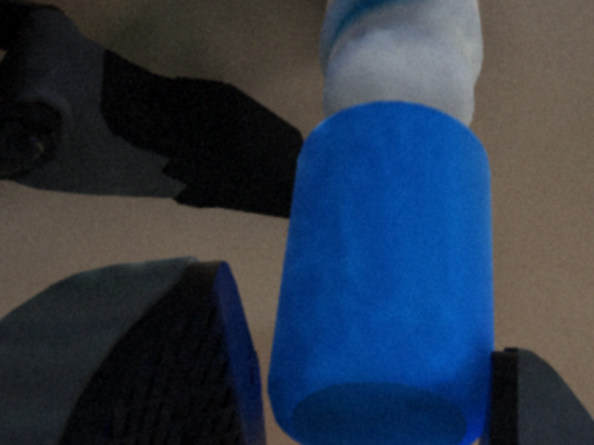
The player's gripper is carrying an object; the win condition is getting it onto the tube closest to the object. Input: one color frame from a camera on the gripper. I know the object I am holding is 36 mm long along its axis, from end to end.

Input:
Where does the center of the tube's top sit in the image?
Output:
(397, 108)

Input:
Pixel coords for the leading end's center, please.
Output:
(393, 173)

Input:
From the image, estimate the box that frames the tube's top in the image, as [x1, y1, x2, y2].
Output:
[321, 35, 474, 173]

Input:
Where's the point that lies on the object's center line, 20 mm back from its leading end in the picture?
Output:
(386, 300)

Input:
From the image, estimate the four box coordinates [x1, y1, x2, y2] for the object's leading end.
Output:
[297, 99, 490, 235]

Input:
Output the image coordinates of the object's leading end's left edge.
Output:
(297, 168)

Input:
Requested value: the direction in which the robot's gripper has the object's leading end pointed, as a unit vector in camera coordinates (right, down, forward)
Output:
[0.05, -0.80, 0.60]

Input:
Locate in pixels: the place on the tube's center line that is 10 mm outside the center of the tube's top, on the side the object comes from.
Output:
(395, 143)

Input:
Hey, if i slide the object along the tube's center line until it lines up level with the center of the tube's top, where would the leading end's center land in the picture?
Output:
(396, 110)

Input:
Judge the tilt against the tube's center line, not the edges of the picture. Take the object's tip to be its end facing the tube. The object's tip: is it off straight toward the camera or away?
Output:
Toward, by 14°.

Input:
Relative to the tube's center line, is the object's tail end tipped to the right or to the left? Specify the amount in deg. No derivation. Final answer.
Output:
0°

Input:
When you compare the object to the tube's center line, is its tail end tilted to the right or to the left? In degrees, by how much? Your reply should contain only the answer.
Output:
0°
